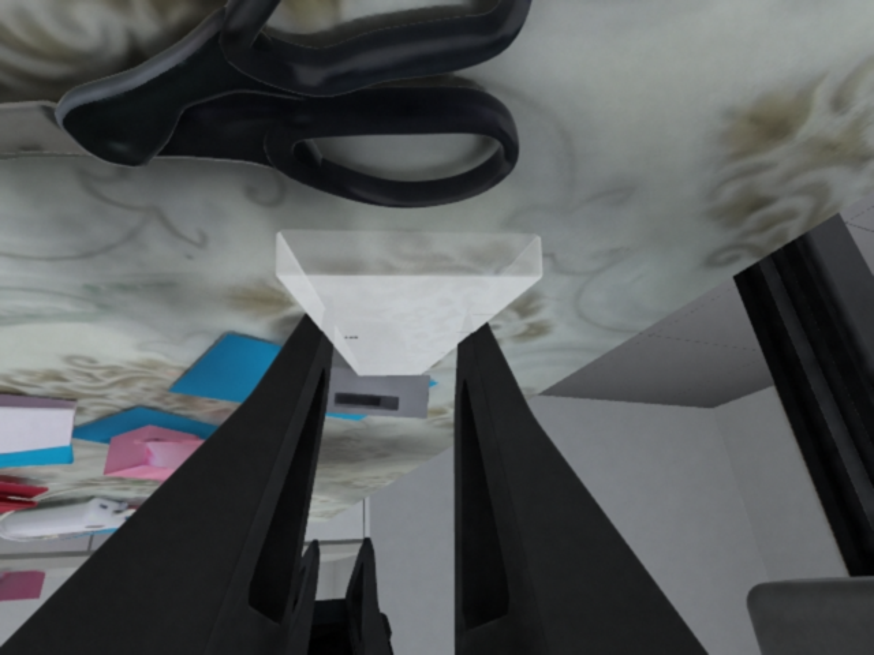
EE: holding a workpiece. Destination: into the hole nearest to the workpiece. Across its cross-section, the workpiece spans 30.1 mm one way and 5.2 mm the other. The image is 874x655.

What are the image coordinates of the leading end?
(389, 370)

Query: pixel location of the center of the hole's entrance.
(367, 401)

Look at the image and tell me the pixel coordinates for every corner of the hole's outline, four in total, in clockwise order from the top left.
(335, 392), (399, 396), (398, 410), (333, 406)

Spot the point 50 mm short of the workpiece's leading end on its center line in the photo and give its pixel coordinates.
(391, 361)

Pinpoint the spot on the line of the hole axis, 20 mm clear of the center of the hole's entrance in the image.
(378, 404)

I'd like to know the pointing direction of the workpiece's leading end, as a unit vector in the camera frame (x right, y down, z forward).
[-0.10, 0.15, 0.98]

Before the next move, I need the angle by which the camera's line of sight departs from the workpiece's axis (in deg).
4 degrees

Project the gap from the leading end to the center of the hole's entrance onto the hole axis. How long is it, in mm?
Can't tell exactly from nearly end-on: about 0 to 25 mm. A side view would help.

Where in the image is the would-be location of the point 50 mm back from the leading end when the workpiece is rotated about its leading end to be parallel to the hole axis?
(426, 369)

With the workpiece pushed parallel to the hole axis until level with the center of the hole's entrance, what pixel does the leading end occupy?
(386, 370)

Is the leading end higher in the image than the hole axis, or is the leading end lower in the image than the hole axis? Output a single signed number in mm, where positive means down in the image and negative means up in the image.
-16

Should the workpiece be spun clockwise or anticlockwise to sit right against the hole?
clockwise

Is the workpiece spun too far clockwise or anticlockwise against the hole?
anticlockwise

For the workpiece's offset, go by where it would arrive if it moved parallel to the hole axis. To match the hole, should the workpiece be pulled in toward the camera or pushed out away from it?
Pulled in

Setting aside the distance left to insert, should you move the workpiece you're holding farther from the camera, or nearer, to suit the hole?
Nearer

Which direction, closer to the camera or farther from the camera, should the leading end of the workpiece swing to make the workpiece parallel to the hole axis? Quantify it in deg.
Closer, 16 degrees

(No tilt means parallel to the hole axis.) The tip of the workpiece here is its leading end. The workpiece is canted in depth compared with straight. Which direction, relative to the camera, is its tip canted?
Away from the camera

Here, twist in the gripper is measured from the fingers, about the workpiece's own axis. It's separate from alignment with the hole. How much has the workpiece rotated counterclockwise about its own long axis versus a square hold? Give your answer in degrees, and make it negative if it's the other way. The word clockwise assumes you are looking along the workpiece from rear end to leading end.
+5

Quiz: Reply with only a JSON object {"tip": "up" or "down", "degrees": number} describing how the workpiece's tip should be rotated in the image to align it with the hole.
{"tip": "up", "degrees": 2}

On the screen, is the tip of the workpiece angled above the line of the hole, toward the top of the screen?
No
